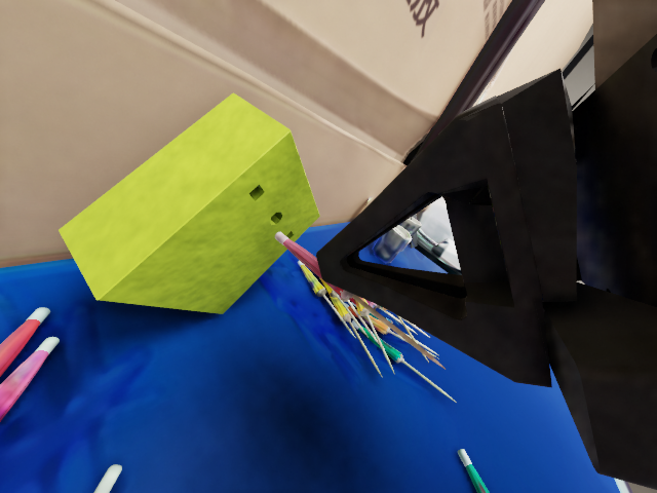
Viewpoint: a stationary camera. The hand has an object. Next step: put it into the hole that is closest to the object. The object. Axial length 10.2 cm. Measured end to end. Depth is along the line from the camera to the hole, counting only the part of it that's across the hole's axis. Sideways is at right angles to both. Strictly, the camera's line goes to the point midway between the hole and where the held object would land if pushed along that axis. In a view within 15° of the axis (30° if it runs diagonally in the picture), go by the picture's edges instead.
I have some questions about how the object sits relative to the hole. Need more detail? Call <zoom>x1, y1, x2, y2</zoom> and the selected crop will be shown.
<zoom>230, 160, 340, 270</zoom>
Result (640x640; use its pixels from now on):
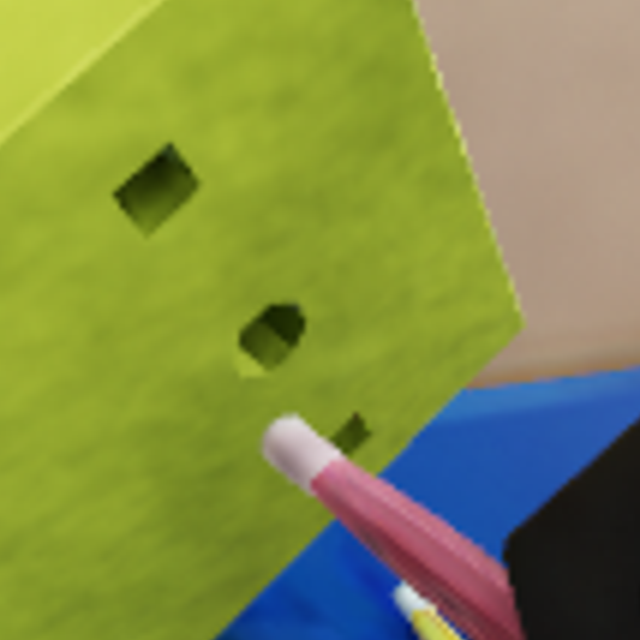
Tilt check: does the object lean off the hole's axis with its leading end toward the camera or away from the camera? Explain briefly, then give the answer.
Leading end at [274, 433]
20 mm back along its center line: [416, 546]
If it were straight, that would be at [412, 559]
The difference has a component of 4.9 px toward the camera
At about 4.25 px/mm, that's 4.9 / 4.25 = 1.2 mm
Its rear end leans asin(1.2 / 20) = 3° that way, so its leading end points away from the camera
=> away
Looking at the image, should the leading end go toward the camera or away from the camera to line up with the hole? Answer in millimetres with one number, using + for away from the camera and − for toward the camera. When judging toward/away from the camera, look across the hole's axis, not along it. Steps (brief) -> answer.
Leading end at [274, 433], hole at [269, 339]
Gap along the axis ≈ 10.2 mm
Pushed straight in, it lands at [209, 373]
Its miss has a component of 20.8 px toward the camera
Scale that way ≈ 5.71 px/mm
Offset = 20.8 / 5.71 = 3.6 mm
=> 3.6
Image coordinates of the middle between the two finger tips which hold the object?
[558, 604]
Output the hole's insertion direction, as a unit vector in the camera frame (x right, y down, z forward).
[-0.72, -0.61, 0.33]
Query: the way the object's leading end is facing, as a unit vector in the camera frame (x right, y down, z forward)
[-0.75, -0.55, 0.38]
